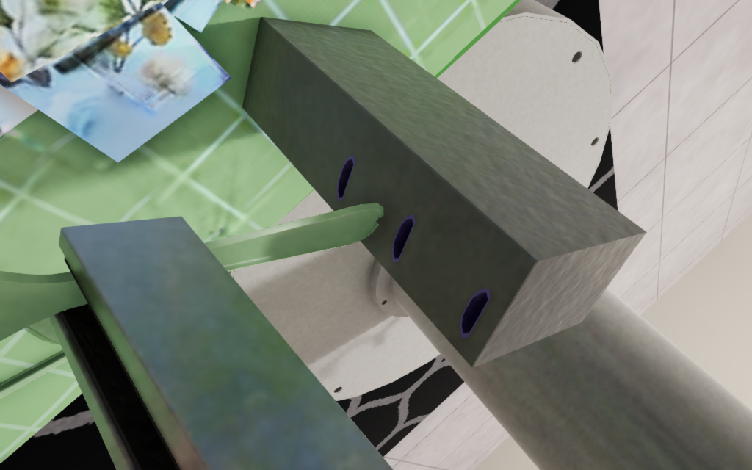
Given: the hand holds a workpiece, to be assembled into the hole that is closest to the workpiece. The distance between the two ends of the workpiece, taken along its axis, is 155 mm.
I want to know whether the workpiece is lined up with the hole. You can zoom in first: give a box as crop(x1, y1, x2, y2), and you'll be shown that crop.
crop(120, 100, 440, 420)
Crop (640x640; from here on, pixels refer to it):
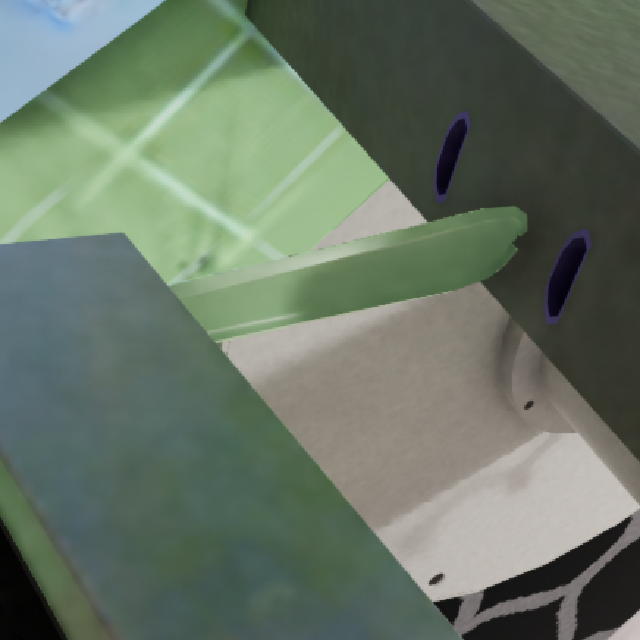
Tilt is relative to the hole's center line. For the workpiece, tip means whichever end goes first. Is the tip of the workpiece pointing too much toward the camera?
No
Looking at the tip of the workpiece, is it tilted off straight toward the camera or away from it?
Away
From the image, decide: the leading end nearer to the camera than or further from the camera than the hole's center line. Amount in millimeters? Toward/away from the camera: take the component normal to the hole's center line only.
0.9 mm nearer
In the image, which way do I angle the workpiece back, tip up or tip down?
Tip down
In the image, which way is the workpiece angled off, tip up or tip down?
Tip up
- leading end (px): (517, 236)
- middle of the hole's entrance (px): (563, 275)
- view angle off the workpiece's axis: 40 deg
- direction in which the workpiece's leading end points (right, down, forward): [0.63, -0.17, 0.76]
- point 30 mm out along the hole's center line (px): (409, 302)
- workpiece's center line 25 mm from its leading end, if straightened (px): (382, 255)
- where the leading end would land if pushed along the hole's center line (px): (560, 230)
